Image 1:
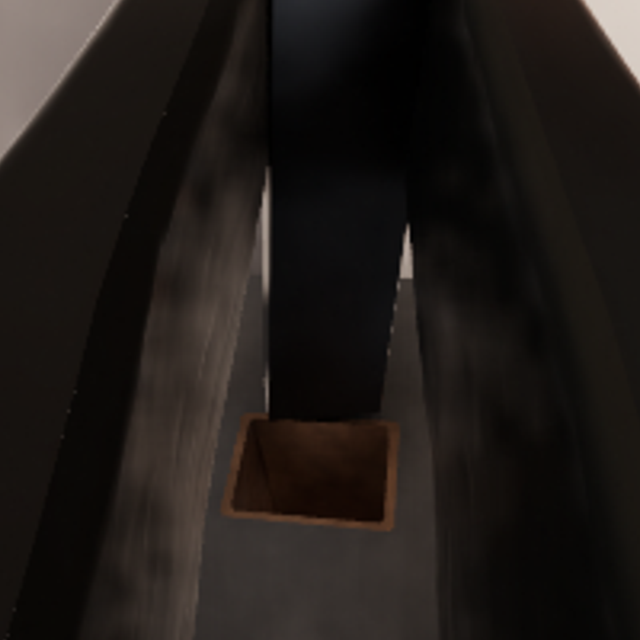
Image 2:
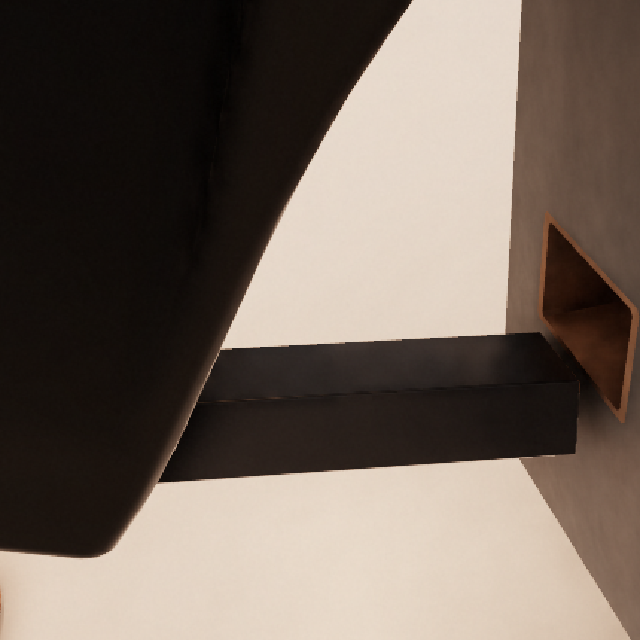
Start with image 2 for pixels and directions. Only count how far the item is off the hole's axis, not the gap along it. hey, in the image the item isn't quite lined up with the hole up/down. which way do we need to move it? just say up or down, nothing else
up

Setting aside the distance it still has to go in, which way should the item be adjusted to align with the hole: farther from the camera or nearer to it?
Nearer

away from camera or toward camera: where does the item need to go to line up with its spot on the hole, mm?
toward camera, 5.2 mm

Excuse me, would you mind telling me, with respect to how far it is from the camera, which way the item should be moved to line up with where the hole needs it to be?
Nearer the camera

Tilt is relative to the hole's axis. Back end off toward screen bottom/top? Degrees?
Toward screen top, 8.7°

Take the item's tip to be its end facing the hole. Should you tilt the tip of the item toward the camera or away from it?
away
